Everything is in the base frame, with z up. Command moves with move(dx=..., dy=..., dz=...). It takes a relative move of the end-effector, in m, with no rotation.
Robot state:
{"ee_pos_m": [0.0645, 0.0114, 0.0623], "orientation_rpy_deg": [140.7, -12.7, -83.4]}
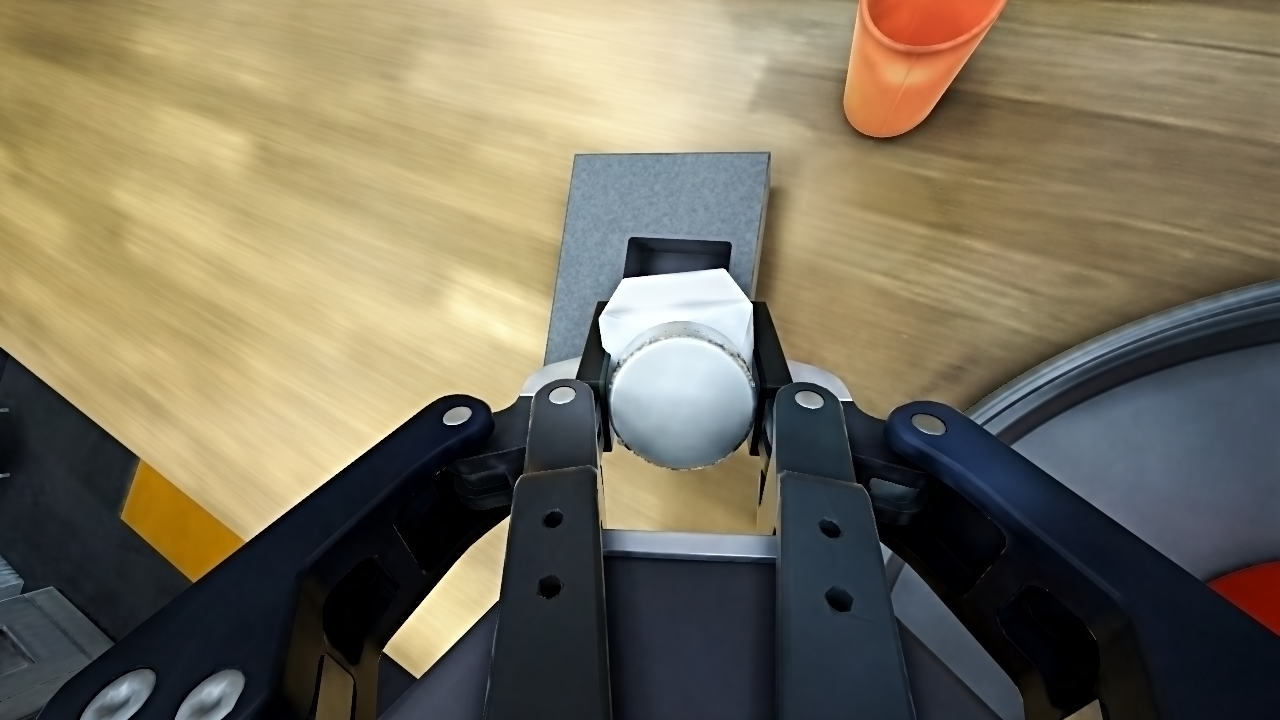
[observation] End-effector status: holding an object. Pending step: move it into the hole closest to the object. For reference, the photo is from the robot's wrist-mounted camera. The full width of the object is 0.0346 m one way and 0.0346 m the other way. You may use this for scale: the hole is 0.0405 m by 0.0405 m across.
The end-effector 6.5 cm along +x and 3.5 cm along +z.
move(dx=0.0650, dy=0.0000, dz=0.0350)
